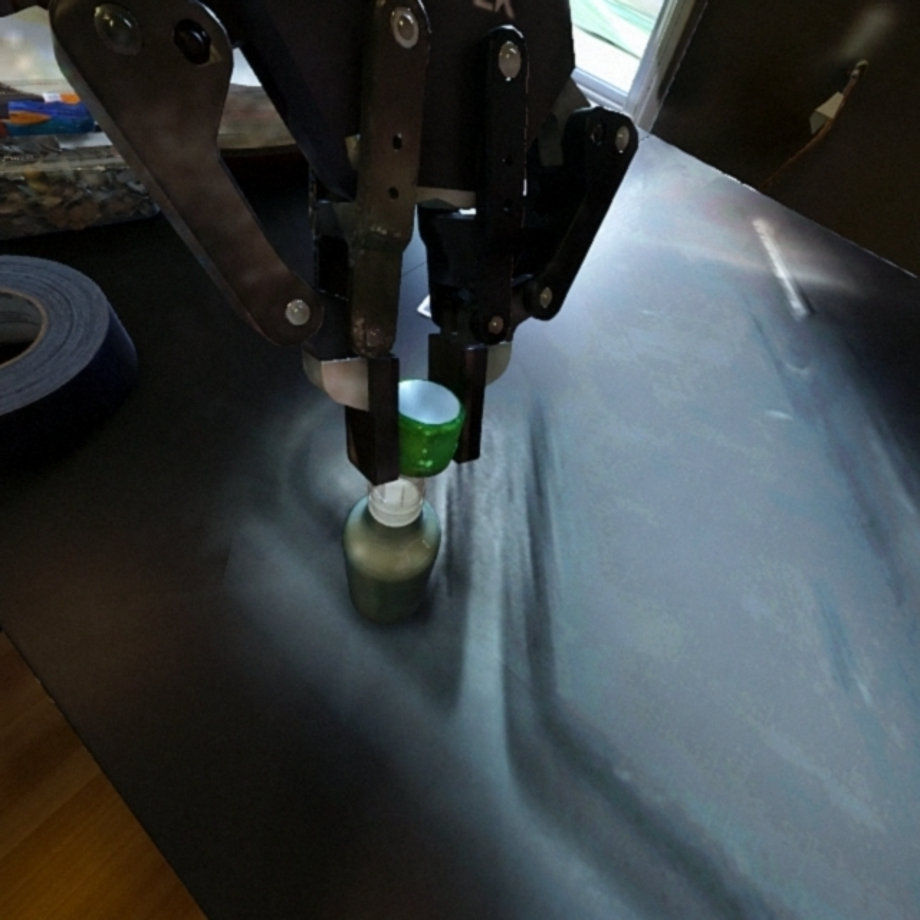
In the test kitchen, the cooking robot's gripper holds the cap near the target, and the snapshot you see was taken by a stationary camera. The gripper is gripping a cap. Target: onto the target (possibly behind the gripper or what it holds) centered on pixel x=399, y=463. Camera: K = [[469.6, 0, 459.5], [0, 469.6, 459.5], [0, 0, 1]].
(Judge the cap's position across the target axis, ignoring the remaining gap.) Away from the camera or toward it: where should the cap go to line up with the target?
Away from it
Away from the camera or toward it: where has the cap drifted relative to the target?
Toward it
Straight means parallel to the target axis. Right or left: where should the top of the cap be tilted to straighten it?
left
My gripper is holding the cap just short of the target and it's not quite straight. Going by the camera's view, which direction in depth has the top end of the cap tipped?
Away from the camera
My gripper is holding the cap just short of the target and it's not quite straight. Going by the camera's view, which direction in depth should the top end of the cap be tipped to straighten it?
Toward the camera
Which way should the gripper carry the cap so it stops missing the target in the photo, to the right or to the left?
It should carry it to the left.
